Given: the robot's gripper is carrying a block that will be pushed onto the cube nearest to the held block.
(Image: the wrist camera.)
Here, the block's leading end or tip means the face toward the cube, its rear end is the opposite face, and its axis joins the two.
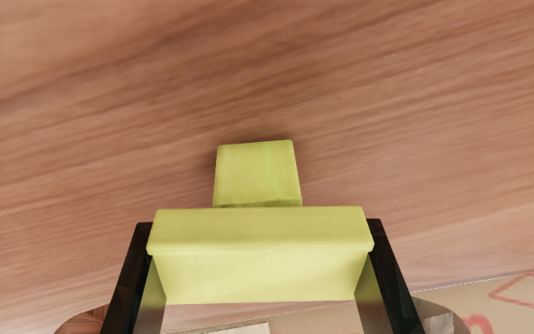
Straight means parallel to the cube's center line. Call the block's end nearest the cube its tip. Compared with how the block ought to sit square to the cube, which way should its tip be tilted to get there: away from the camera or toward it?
Toward it

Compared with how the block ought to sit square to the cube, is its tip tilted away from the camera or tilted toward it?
Away from the camera

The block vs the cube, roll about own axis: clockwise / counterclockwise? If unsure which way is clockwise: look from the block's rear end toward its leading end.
clockwise

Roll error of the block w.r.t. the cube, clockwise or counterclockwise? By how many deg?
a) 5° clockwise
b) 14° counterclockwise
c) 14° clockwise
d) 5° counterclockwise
a

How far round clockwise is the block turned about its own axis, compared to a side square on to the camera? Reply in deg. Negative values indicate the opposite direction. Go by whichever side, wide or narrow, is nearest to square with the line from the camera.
1

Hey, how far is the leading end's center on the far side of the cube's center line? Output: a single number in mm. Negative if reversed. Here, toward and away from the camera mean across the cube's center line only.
-5.0

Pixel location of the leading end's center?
(259, 236)

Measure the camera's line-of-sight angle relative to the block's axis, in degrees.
51°

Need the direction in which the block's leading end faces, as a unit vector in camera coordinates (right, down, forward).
[-0.03, -0.64, 0.77]

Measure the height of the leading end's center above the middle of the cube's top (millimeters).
6.6 mm

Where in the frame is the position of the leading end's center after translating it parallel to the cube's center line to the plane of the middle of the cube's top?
(259, 220)
